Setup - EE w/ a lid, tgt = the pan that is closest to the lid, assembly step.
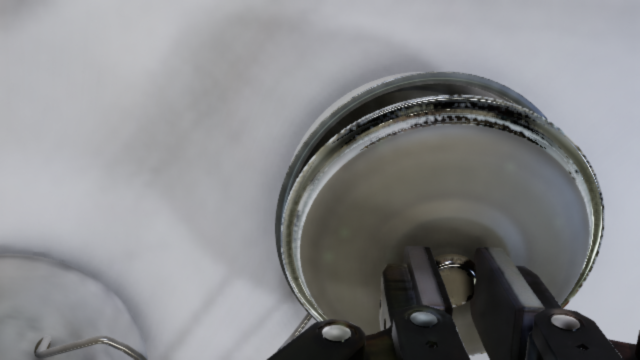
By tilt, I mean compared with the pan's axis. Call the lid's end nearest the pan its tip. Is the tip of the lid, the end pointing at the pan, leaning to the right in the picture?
Yes
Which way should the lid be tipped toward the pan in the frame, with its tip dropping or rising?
dropping
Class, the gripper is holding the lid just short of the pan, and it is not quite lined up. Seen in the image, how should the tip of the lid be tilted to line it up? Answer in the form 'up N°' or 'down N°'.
down 10°
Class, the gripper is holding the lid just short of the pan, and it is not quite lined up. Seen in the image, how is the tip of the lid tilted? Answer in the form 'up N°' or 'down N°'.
up 10°
